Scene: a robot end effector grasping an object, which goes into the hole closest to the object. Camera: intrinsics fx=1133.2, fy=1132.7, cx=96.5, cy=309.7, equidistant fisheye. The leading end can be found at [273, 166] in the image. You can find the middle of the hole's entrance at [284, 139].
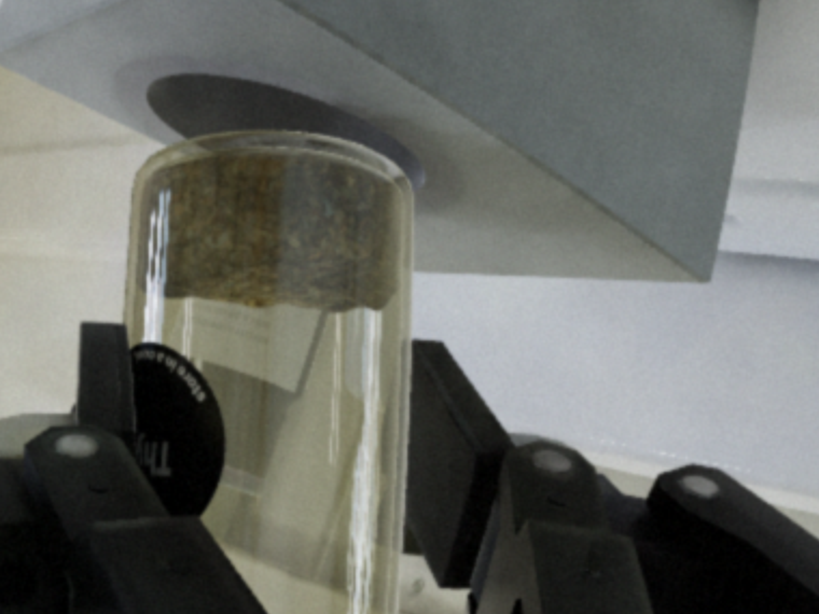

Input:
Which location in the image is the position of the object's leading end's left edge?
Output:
[144, 159]

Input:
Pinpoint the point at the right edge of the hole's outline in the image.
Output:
[422, 186]

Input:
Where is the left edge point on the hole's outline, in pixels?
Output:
[145, 96]

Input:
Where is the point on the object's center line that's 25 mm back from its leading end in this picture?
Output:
[267, 327]

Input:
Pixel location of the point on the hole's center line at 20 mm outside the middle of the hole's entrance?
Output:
[246, 255]

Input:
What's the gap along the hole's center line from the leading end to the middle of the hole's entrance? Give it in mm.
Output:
6 mm

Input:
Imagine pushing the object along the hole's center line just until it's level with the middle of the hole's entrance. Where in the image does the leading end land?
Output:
[285, 128]

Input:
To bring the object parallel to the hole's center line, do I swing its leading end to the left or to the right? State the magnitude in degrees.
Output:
15° right

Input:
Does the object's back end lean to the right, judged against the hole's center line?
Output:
yes

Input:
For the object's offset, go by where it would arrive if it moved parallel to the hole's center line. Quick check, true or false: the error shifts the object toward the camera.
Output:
True

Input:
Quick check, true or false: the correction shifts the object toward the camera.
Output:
False
